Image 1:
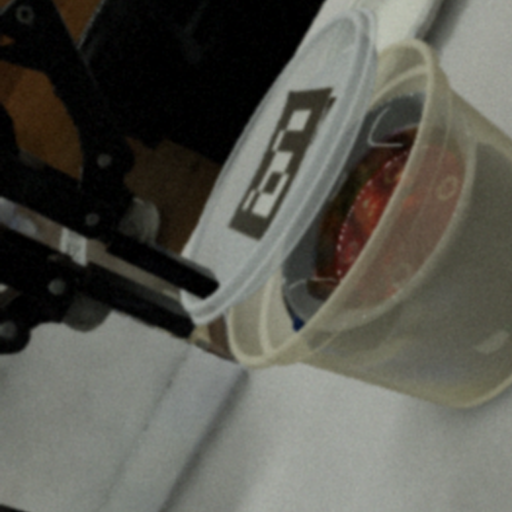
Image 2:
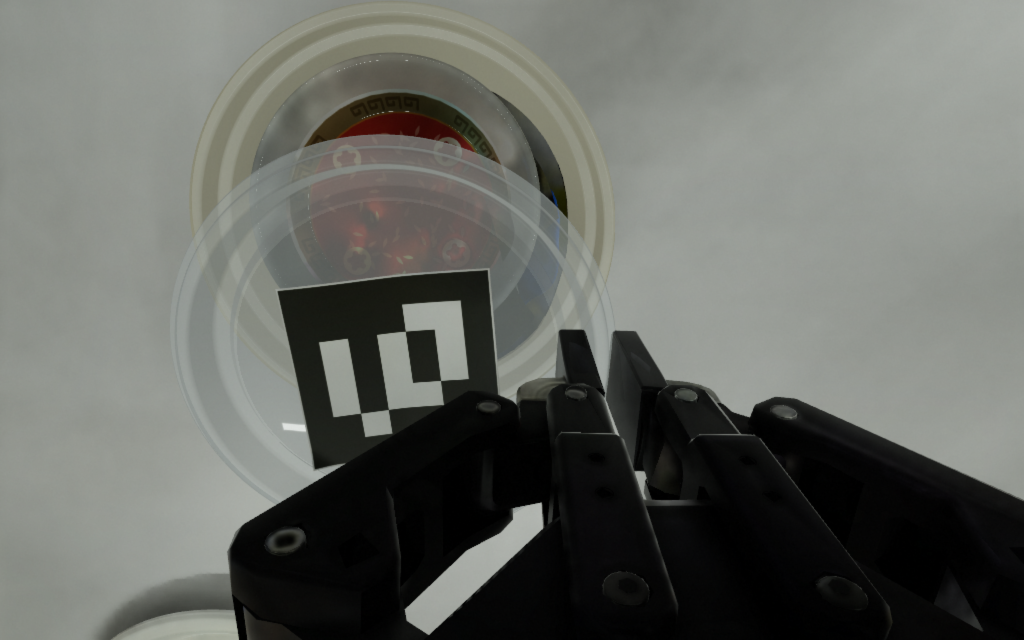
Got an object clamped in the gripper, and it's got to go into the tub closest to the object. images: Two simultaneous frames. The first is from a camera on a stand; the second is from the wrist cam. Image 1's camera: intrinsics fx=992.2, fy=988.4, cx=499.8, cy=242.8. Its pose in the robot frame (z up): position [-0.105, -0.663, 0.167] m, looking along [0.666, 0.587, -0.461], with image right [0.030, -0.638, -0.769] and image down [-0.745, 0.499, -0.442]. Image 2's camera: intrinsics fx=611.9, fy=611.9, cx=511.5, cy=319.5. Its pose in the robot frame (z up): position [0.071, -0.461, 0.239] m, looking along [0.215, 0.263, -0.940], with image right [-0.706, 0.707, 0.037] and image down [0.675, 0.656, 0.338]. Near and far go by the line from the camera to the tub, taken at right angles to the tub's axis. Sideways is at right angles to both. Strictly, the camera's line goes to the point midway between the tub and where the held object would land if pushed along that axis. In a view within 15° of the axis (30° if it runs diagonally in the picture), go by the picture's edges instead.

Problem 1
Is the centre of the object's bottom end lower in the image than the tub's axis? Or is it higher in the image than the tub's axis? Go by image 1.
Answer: higher

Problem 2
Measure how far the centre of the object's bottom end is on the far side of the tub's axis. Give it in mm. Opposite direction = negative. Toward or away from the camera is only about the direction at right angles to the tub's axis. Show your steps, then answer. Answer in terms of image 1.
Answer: Image 1: leading end at [293, 171], tub at [322, 195]
Image 2: leading end at [401, 353], tub at [406, 236]
Let g be the gap along the axis, d the offset away from image 1's camera, and s the offset downward in image 1
s ≈ -2.4 mm
In image 1 it looks 12.3 mm out along the axis: 0.96 g + 0.3 d = 12.3
In image 2 it looks 29.3 mm out along the axis: 0.24 g + 0.82 d - 0.52 s = 29.3
Solving: g = 2.3 mm, d = 33.5 mm
=> 33.5

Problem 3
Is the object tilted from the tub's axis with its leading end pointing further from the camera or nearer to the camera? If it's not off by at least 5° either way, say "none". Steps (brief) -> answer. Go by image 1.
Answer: If it were straight, the object would be seen about 75° from end-on
It's seen about 76° from end-on
Its back end leans 76 - 75 = 1° further from the camera, so its leading end points nearer to the camera
=> none

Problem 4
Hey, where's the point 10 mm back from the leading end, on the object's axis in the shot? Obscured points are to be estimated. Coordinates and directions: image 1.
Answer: [267, 157]

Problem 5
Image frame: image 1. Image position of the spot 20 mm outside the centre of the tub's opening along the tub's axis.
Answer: [266, 165]

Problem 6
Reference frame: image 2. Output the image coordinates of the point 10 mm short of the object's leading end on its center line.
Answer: [396, 368]

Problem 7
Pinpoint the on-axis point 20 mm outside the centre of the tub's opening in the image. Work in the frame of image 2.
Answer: [395, 253]

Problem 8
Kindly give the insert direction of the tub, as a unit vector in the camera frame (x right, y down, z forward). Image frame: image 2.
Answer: [-0.04, -0.34, 0.94]

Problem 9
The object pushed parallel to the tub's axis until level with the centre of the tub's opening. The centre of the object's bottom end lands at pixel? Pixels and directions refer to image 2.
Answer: [402, 350]

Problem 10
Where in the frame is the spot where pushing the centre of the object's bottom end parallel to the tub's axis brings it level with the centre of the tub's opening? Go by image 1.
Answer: [300, 174]
